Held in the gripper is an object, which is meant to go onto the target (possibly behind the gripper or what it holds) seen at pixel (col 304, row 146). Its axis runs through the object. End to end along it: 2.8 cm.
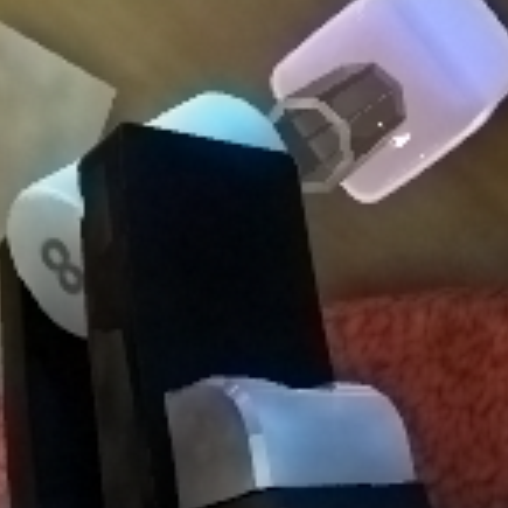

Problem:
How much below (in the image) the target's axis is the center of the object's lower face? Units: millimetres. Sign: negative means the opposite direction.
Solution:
-3
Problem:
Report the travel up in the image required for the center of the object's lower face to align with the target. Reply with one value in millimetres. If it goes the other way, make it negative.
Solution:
-3
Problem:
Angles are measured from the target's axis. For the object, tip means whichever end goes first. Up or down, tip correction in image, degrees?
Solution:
Down 9°
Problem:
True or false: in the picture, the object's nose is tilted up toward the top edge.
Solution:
True
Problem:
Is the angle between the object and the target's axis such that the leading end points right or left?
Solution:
right
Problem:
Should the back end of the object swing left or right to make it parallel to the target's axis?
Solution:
right
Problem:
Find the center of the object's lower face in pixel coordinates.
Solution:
(231, 164)
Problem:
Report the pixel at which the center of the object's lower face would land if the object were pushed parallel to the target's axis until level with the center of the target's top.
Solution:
(292, 125)
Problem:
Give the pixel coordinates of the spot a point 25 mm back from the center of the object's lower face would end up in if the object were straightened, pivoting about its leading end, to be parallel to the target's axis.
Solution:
(121, 234)
